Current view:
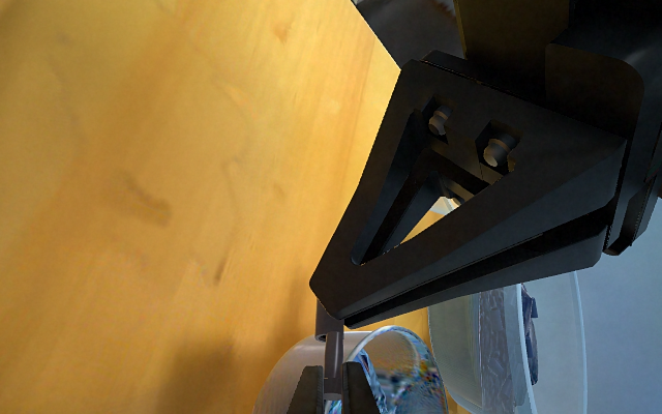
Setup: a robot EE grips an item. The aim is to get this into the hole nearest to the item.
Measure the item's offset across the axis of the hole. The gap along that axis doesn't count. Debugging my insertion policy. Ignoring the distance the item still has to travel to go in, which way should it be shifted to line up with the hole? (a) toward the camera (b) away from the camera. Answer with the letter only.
b
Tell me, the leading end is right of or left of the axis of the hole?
Right
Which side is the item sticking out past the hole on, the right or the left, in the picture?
right
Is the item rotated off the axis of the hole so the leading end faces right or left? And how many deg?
0°
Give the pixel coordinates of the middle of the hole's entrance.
(329, 338)
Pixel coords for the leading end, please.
(334, 334)
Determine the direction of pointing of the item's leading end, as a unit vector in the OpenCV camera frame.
[0.05, -0.74, 0.67]
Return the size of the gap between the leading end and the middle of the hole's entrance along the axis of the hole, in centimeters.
0.09
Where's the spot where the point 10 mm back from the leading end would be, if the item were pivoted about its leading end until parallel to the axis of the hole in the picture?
(333, 373)
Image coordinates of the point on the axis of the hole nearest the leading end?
(329, 341)
